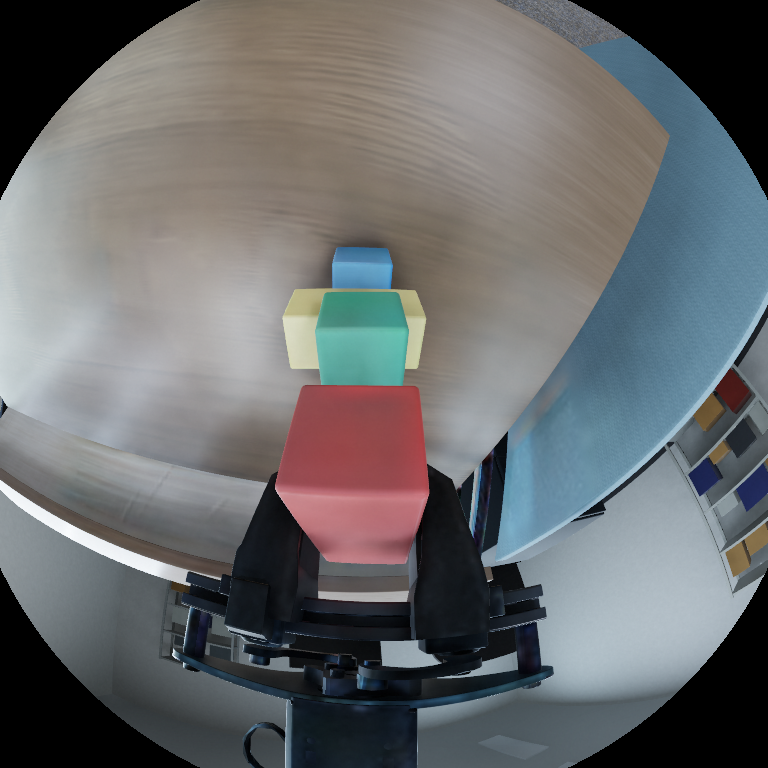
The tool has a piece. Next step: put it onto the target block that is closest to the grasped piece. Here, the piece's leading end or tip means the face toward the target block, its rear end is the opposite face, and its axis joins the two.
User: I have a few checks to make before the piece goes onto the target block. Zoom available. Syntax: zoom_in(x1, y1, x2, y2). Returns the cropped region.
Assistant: zoom_in(120, 190, 520, 590)
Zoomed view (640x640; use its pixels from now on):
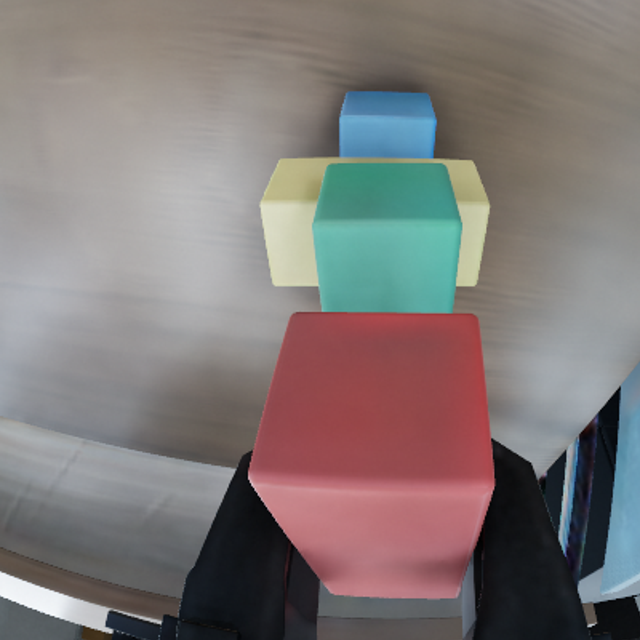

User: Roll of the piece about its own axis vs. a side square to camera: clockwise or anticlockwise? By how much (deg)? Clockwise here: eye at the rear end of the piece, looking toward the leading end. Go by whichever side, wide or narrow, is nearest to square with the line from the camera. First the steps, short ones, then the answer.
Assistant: Across its leading end, its midline runs from (320, 418) to (465, 421)
Square to the camera, that would run from (319, 415) to (464, 424)
So it's rolled about 5° anticlockwise
Final answer: Anticlockwise, 5°

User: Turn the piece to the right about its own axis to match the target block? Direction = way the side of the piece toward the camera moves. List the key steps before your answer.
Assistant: Across its leading end, its midline runs from (320, 418) to (465, 421)
Matched to the target block, that would run from (319, 416) to (465, 423)
So it's rolled about 3° to the left
Final answer: Yes

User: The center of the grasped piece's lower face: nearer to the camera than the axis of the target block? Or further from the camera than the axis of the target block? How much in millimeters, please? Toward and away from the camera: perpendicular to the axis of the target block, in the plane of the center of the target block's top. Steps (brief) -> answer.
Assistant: Leading end at (392, 420), target block at (387, 334)
Gap along the axis ≈ 24.4 mm
Pushed straight on, it lands at (389, 334)
Its miss has a component of 0.2 px nearer to the camera
Scale that way ≈ 3.0 px/mm
Offset = 0.2 / 3.0 = 0.1 mm
Final answer: Nearer, 0.1 mm

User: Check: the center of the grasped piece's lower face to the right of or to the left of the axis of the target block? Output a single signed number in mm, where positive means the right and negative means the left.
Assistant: 0.4

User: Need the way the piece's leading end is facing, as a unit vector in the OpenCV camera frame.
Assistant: [0.01, -0.68, 0.73]
